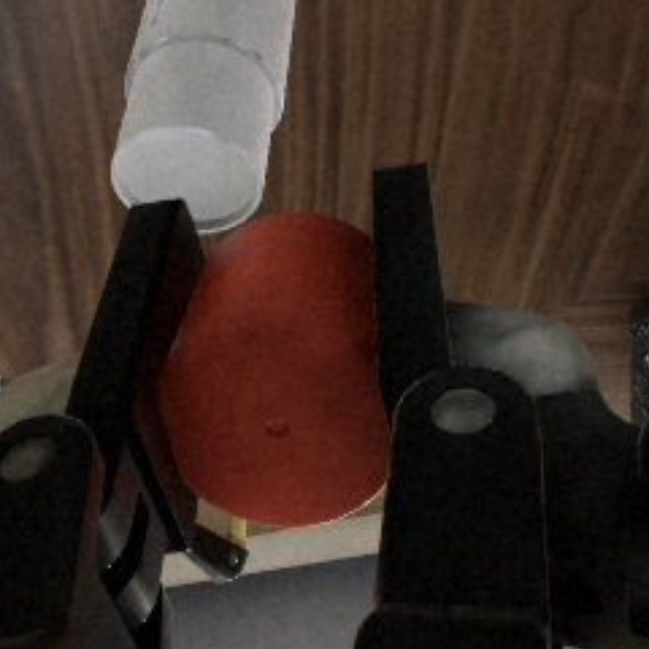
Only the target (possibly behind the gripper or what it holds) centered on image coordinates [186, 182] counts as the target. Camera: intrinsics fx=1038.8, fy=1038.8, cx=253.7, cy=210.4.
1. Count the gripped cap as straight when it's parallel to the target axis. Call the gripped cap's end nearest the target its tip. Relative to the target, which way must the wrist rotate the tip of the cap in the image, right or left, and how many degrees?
Left, 5 degrees
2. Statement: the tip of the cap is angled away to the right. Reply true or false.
true
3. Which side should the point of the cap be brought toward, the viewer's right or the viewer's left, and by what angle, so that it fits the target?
The viewer's left, 5°
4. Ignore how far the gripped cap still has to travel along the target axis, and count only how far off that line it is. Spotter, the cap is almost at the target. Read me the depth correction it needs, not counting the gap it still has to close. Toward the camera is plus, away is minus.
-9.4 mm
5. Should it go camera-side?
No.
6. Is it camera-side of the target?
Yes.
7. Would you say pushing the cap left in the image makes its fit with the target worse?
No
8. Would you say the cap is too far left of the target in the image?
No
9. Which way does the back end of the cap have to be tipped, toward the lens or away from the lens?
Away from the lens
